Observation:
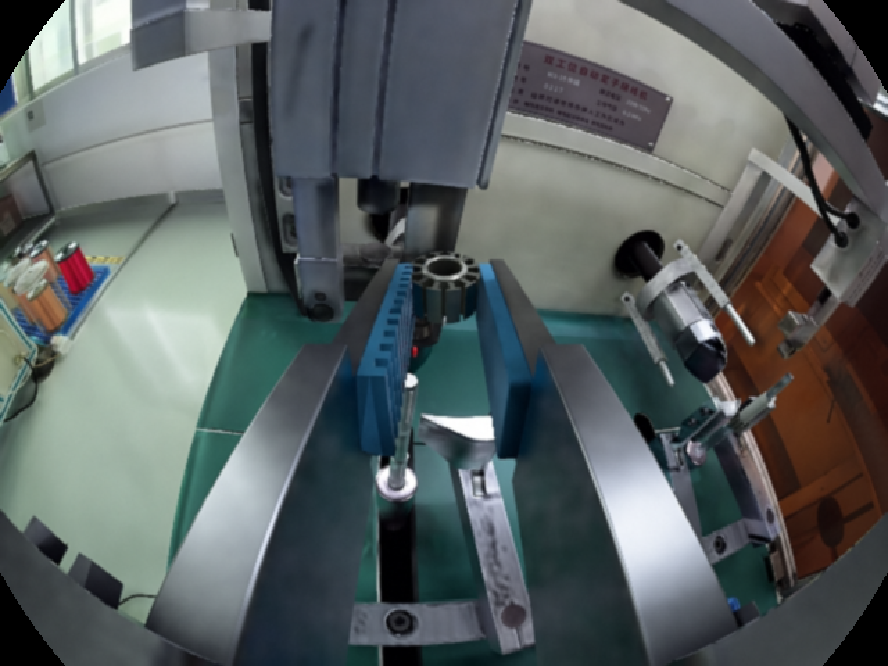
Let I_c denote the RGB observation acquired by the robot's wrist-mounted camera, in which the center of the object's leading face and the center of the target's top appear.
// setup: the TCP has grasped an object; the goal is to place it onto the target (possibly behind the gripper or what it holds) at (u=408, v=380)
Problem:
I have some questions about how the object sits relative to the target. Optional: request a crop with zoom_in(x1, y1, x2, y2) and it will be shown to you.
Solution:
zoom_in(300, 260, 530, 490)
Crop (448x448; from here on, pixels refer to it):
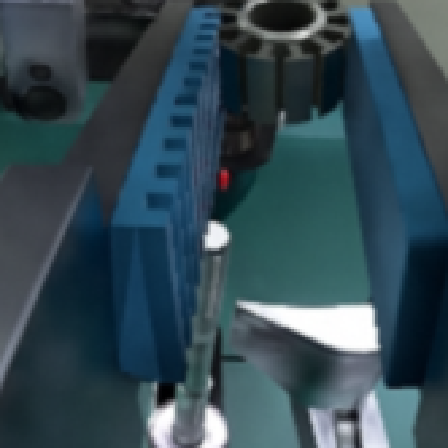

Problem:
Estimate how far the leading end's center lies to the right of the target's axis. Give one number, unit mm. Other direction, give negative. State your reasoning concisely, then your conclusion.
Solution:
Leading end at (281, 86), target at (212, 235)
Gap along the axis ≈ 40.8 mm
Pushed straight on, it lands at (245, 254)
Its miss has a component of 36.5 px to the right
Scale that way ≈ 5.61 px/mm
Offset = 36.5 / 5.61 = 6.5 mm
Answer: 6.5

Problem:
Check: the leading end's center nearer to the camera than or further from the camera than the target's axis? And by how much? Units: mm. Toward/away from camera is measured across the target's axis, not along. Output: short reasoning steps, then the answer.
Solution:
Leading end at (281, 86), target at (212, 235)
Gap along the axis ≈ 40.8 mm
Pushed straight on, it lands at (245, 254)
Its miss has a component of 13.5 px nearer to the camera
Scale that way ≈ 4.65 px/mm
Offset = 13.5 / 4.65 = 2.9 mm
Answer: 2.9 mm nearer

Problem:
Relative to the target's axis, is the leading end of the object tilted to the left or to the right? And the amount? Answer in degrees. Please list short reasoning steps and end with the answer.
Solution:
Leading end at (281, 86)
10 mm back along its center line: (281, 22)
If it were straight, that would be at (293, 27)
The difference has a component of 12.7 px to the left
At about 8.2 px/mm, that's 12.7 / 8.2 = 1.5 mm
Its top leans asin(1.5 / 10) = 9° that way, so its leading end points to the right
Answer: 9° right
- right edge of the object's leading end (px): (347, 90)
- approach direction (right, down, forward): [-0.15, 0.67, 0.73]
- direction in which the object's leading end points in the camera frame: [0.00, 0.73, 0.68]
